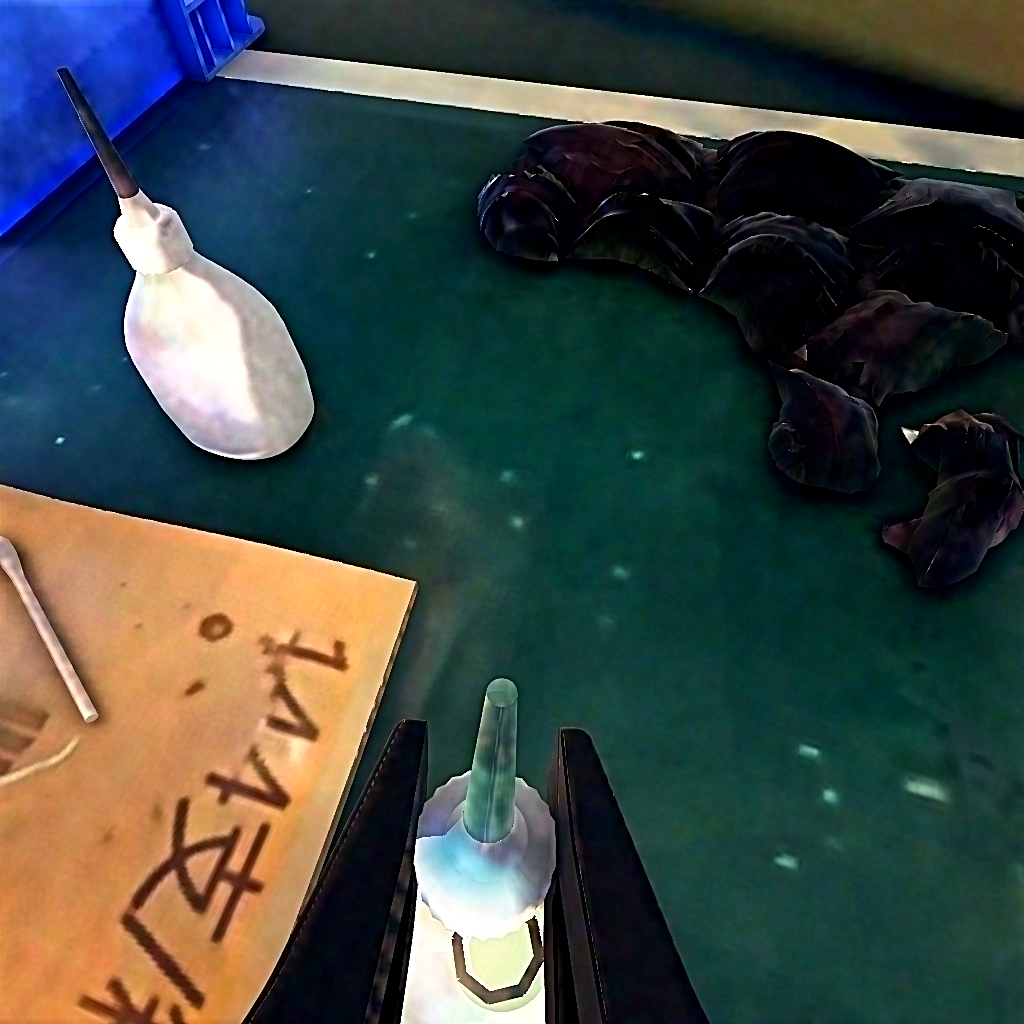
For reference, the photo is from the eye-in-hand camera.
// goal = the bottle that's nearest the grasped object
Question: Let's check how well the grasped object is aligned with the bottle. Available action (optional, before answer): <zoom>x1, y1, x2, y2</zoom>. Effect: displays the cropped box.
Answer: <zoom>290, 654, 660, 1024</zoom>
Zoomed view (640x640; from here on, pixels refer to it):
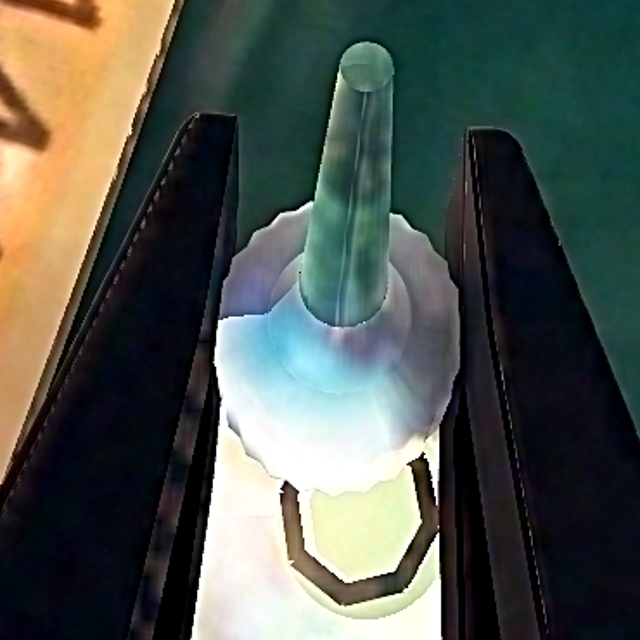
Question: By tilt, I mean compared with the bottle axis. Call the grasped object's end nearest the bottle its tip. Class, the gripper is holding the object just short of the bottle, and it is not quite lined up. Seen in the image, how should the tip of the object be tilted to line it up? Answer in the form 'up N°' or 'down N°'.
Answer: up 7°
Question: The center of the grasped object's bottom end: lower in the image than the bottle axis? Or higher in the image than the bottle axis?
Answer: Higher
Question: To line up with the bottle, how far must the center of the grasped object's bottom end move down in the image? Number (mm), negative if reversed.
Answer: 8.2
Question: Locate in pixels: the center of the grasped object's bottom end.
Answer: (334, 363)
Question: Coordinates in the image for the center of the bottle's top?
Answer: (358, 509)
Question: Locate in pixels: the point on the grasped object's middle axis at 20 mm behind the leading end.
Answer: (344, 271)
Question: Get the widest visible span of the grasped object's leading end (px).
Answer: 254
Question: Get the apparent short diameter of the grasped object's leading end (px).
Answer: 234
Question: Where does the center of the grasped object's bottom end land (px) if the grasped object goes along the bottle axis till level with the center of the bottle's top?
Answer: (350, 388)
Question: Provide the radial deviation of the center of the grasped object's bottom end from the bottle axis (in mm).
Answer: 8.3
